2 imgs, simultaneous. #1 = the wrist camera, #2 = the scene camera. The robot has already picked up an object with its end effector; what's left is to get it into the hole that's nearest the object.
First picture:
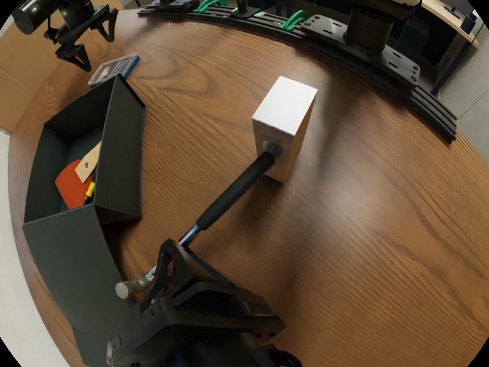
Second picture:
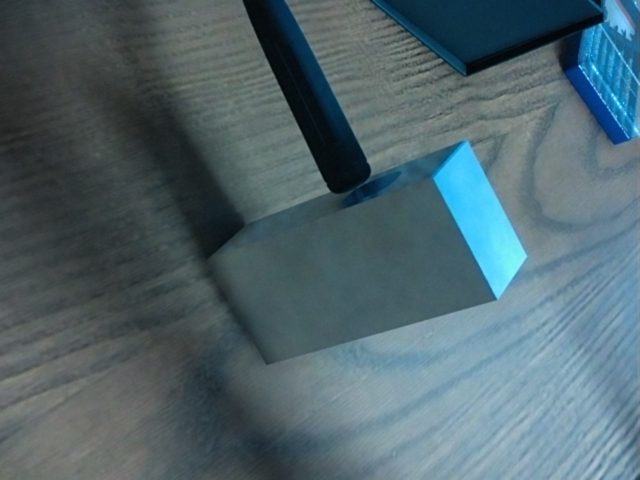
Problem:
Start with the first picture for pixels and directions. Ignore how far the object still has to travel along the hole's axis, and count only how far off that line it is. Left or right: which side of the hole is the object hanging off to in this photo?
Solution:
right

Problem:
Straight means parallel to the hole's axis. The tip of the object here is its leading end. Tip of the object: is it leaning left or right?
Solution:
Right.

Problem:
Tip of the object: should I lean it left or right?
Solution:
Left.

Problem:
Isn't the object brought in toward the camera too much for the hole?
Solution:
No

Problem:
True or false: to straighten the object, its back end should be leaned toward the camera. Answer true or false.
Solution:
true

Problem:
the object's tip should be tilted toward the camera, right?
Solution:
no

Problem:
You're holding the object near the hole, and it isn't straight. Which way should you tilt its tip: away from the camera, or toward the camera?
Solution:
away
